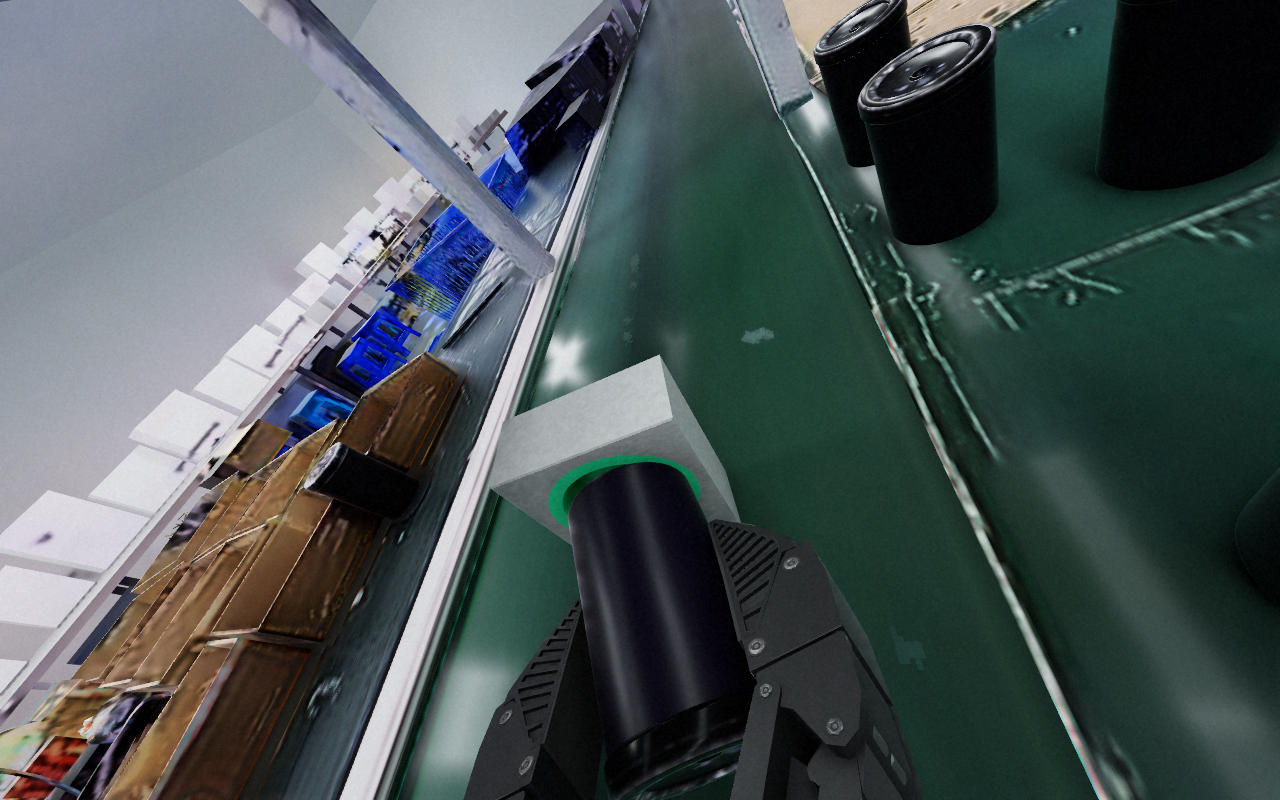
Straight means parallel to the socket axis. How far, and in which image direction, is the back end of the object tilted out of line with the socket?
10.3° to the right
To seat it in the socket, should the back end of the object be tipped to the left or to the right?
left
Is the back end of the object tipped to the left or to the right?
right
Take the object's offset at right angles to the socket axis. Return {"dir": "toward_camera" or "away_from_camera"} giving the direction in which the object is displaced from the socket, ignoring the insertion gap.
{"dir": "toward_camera"}
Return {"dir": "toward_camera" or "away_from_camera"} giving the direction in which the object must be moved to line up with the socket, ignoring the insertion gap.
{"dir": "away_from_camera"}
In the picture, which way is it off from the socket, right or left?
right
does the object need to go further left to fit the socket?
yes
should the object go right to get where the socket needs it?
no
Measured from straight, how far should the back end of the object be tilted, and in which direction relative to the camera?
5.1°, away from the camera
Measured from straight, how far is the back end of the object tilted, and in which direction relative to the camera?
5.1°, toward the camera
